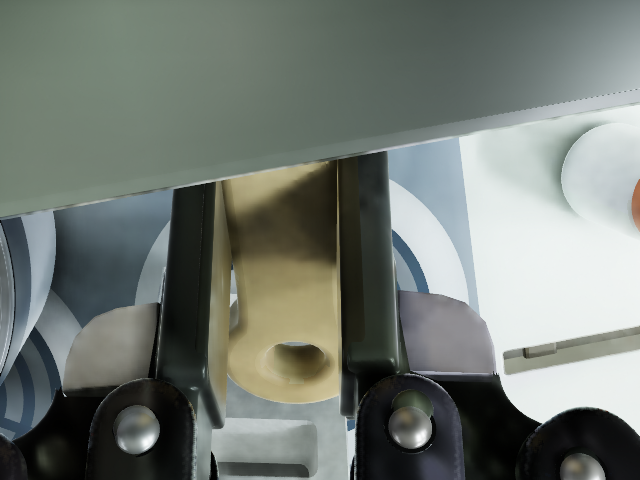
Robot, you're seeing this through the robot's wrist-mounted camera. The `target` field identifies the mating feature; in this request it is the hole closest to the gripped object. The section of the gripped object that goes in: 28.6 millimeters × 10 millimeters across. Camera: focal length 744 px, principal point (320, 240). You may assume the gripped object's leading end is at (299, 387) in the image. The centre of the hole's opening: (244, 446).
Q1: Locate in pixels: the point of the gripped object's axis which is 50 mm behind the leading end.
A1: (284, 204)
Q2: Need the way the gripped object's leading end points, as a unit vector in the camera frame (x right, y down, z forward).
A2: [0.03, 0.72, 0.69]
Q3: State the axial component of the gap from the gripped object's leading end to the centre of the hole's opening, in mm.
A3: 23.3 mm
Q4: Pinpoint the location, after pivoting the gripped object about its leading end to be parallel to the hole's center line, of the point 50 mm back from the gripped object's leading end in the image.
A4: (325, 205)
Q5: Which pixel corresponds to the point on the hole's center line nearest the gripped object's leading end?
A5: (248, 385)
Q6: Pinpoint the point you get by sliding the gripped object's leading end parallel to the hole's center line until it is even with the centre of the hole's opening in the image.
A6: (290, 446)
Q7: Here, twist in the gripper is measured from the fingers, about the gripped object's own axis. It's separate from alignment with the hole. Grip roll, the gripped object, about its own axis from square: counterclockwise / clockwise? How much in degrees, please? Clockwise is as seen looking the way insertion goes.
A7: clockwise, 1°
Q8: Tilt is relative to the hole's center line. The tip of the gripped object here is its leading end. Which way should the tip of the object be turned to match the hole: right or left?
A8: Left
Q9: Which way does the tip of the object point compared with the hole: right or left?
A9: Right
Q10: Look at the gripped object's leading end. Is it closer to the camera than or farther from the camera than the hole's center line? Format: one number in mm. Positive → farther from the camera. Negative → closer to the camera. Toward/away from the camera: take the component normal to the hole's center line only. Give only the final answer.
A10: 0.9
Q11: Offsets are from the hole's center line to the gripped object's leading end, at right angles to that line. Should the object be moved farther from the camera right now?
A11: No
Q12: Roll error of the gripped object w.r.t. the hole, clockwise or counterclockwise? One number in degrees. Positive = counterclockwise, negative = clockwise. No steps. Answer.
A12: -2
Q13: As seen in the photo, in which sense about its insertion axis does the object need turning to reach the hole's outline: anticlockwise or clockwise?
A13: anticlockwise
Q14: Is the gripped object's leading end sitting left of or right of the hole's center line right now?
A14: right
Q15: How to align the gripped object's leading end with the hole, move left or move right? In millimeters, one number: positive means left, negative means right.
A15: 10.4
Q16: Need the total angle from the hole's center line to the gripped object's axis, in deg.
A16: 7°
